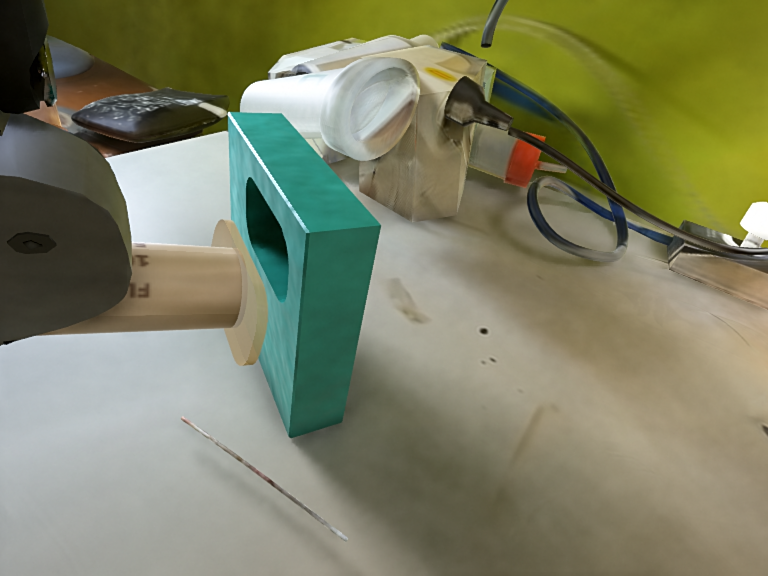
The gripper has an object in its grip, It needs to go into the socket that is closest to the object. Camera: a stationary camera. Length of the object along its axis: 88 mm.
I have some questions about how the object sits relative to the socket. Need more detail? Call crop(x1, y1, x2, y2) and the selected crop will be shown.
crop(70, 60, 540, 530)
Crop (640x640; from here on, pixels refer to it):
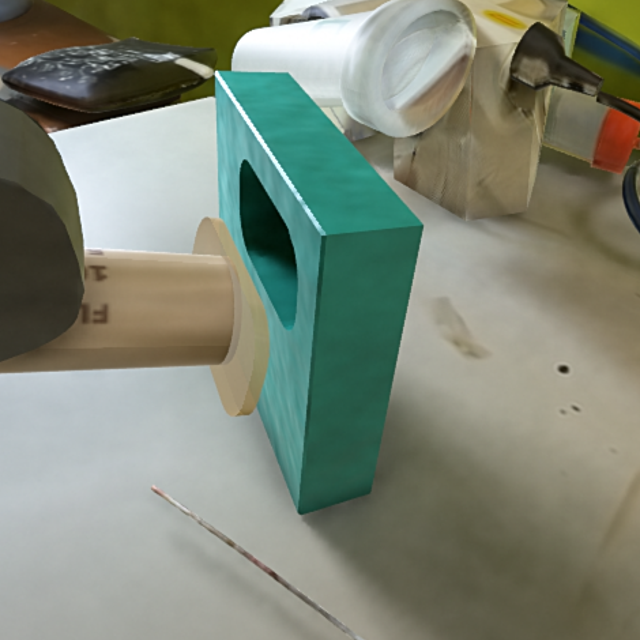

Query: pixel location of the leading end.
[230, 310]

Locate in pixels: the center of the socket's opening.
[264, 241]

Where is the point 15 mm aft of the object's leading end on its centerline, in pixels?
[133, 309]

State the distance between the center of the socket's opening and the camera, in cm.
13.3 cm

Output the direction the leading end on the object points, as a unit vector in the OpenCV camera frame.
[0.82, 0.01, 0.58]

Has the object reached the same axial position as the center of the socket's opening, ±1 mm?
no

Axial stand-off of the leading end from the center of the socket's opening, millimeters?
12.7 mm

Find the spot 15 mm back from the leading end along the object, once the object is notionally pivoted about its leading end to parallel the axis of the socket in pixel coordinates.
[133, 325]

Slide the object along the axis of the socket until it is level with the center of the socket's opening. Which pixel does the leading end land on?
[302, 299]

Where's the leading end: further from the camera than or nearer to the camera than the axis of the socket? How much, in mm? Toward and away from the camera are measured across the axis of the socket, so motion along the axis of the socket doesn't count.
20.6 mm nearer

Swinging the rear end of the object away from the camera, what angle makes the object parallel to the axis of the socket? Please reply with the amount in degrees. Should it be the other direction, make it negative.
7.1

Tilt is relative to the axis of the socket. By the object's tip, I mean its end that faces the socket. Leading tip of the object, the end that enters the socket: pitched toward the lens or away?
Away
